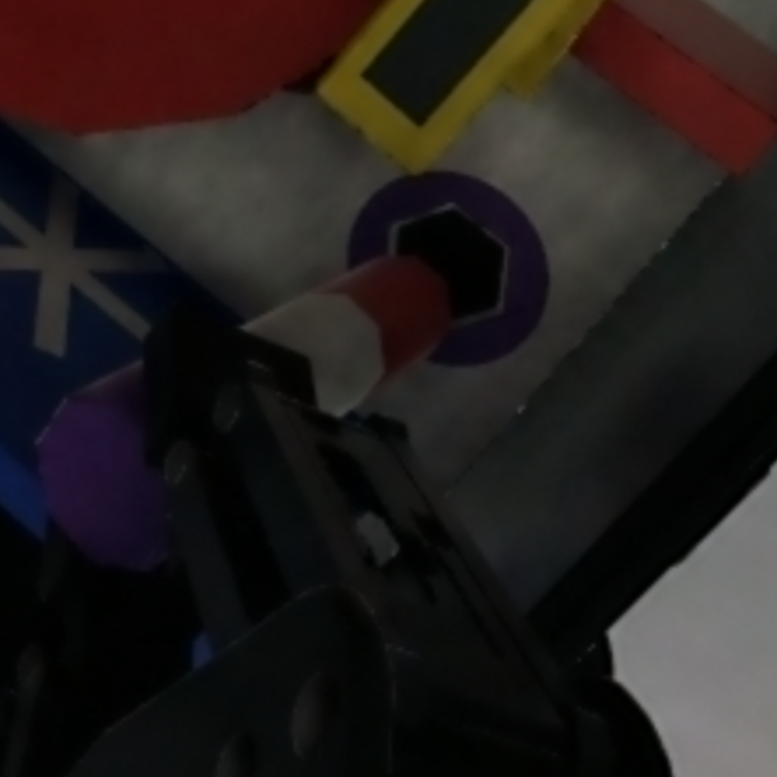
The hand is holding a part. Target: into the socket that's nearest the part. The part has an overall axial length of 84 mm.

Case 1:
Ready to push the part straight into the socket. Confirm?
No. Swing the part's back end 10° right and 5° down in the image, pivoting on its leading end. Shift the part 2 mm right and 3 mm up in the image. Then slide it straight in.
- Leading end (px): (428, 291)
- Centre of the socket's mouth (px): (445, 270)
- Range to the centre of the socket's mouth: 22.7 cm
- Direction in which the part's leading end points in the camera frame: [0.52, -0.11, 0.85]
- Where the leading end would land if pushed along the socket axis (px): (431, 286)
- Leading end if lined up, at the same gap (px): (442, 274)
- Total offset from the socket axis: 4 mm
